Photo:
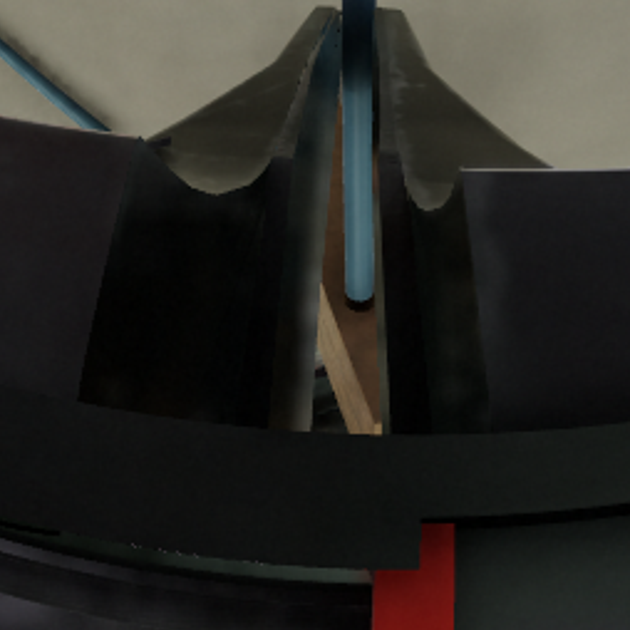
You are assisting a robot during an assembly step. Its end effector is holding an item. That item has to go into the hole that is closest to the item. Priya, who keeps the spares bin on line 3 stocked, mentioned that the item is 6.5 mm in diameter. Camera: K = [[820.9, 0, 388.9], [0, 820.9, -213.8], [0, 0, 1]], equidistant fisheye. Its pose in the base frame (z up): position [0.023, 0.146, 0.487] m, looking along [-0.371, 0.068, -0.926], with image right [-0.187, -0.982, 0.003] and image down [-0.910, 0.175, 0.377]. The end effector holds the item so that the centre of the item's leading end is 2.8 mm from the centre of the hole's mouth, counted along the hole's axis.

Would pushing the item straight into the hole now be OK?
Yes. It's lined up and straight, so push it straight in.
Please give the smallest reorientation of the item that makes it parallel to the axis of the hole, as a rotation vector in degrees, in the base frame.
[0, -1, -1]
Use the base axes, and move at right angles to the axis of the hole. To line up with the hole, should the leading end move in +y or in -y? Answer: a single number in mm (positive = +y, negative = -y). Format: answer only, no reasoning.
-0.2
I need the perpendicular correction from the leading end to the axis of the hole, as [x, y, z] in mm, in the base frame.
[0.0, -0.2, 0.0]
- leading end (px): (359, 292)
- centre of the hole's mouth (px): (360, 298)
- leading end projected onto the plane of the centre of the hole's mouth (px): (359, 298)
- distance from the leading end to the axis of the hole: 0.2 mm
